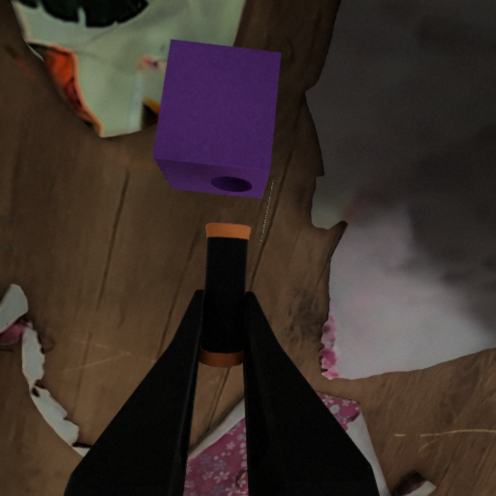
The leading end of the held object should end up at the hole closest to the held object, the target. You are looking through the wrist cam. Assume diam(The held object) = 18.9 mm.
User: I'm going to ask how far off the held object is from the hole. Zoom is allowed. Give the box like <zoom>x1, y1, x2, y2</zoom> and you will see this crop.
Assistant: <zoom>110, 90, 390, 370</zoom>
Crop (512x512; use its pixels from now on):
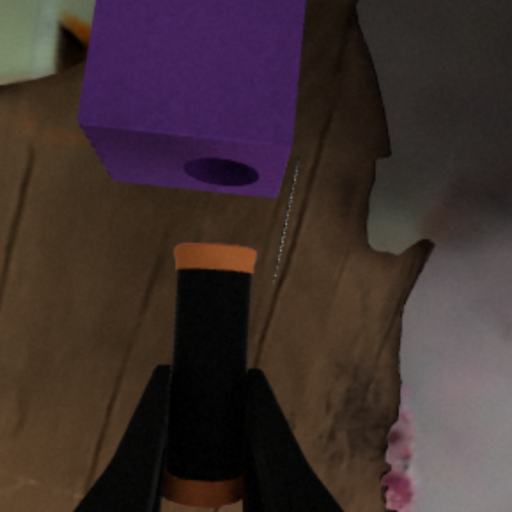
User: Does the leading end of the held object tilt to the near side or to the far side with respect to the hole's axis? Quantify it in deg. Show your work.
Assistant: If it were straight, the held object would be seen about 78° from end-on
It's seen about 84° from end-on
Its tail end leans 84 - 78 = 6° to the far side, so its leading end points to the near side
=> near side, 6 degrees
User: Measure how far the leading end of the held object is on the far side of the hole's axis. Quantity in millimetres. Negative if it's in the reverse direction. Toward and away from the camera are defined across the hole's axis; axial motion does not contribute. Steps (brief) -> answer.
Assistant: Leading end at (215, 247), hole at (221, 173)
Gap along the axis ≈ 21.8 mm
Pushed straight in, it lands at (225, 159)
Its miss has a component of 14.2 px to the near side
Scale that way ≈ 1.45 px/mm
Offset = 14.2 / 1.45 = 9.8 mm
=> -9.8
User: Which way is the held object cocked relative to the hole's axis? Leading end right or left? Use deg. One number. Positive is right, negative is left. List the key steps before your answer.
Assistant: Leading end at (215, 247)
50 mm back along its center line: (204, 463)
If it were straight, that would be at (191, 468)
The difference has a component of 13.0 px right
At about 4.45 px/mm, that's 13.0 / 4.45 = 2.9 mm
Its tail end leans asin(2.9 / 50) = 3° that way, so its leading end points left
=> -3
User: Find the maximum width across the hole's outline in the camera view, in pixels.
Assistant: 77 px
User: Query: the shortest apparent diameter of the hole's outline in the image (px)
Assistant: 27 px
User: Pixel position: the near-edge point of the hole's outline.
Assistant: (222, 158)
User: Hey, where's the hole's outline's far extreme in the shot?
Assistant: (220, 185)
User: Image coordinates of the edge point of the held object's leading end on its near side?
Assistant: (216, 242)
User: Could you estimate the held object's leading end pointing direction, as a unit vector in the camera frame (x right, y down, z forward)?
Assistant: [0.05, -1.00, 0.04]
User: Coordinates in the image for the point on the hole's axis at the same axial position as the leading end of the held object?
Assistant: (212, 255)
